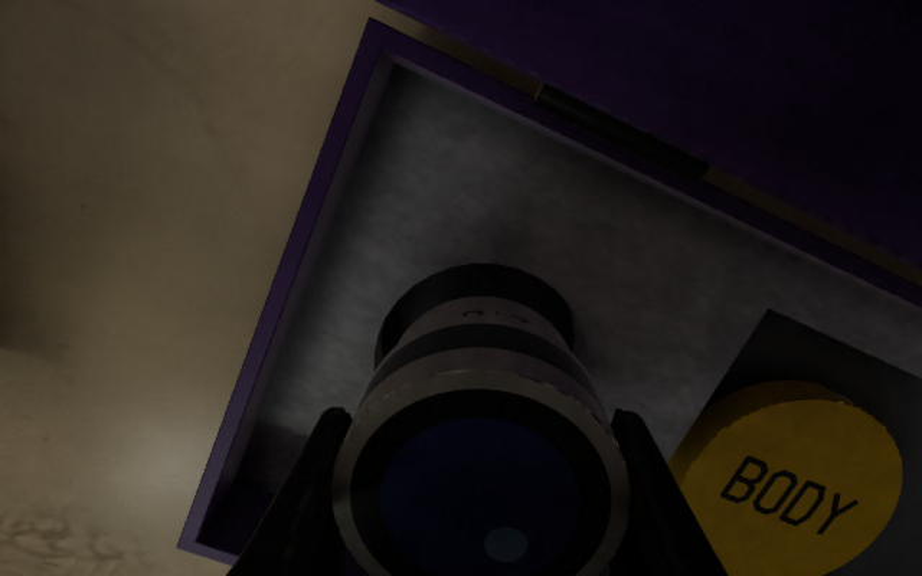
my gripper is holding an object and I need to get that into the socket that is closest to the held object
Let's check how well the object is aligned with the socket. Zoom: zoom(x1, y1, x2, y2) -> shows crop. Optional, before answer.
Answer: zoom(240, 190, 600, 550)
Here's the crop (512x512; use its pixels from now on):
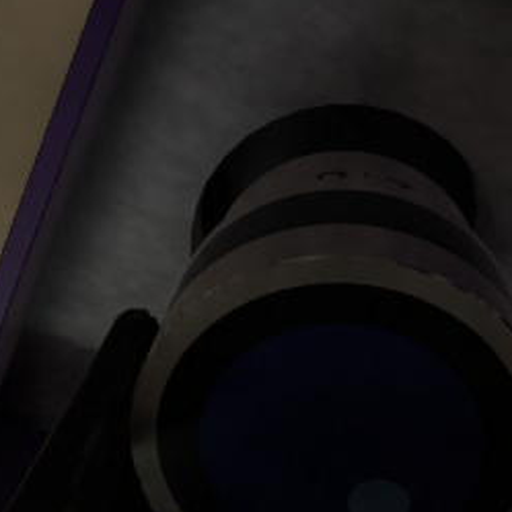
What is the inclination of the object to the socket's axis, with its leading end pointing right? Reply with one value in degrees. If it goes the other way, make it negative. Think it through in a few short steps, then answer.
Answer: Leading end at (344, 275)
30 mm back along its center line: (342, 372)
If it were straight, that would be at (355, 370)
The difference has a component of 13.5 px left
At about 6.82 px/mm, that's 13.5 / 6.82 = 2.0 mm
Its rear end leans asin(2.0 / 30) = 4° that way, so its leading end points right
Answer: 4
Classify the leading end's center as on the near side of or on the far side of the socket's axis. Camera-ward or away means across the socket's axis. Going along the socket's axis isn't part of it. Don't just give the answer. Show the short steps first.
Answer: Leading end at (344, 275), socket at (342, 250)
Gap along the axis ≈ 5.1 mm
Pushed straight in, it lands at (342, 263)
Its miss has a component of 12.3 px to the far side
Scale that way ≈ 4.76 px/mm
Offset = 12.3 / 4.76 = 2.6 mm
Answer: far side
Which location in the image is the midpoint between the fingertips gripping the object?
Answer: (343, 340)
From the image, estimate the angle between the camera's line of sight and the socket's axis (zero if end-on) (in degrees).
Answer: 26°
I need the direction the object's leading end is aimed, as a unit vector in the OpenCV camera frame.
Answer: [0.05, -0.30, 0.95]
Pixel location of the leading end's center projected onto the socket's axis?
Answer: (344, 262)
